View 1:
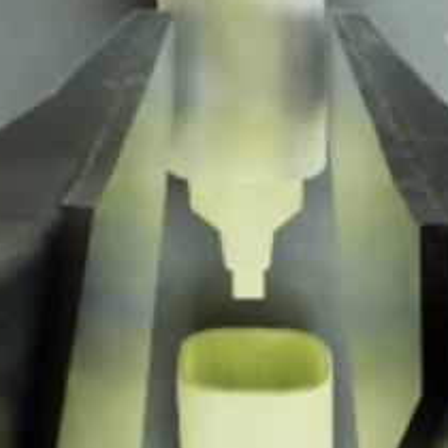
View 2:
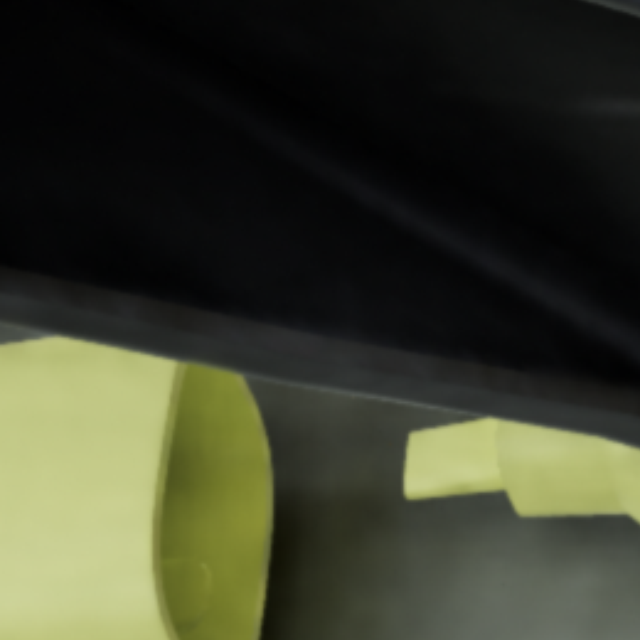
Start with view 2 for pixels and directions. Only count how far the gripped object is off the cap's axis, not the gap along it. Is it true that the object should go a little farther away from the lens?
Yes
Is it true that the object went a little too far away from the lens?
No
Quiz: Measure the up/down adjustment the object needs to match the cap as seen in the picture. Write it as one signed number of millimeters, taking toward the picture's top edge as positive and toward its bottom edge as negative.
-1.5 mm
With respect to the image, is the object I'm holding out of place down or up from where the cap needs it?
up
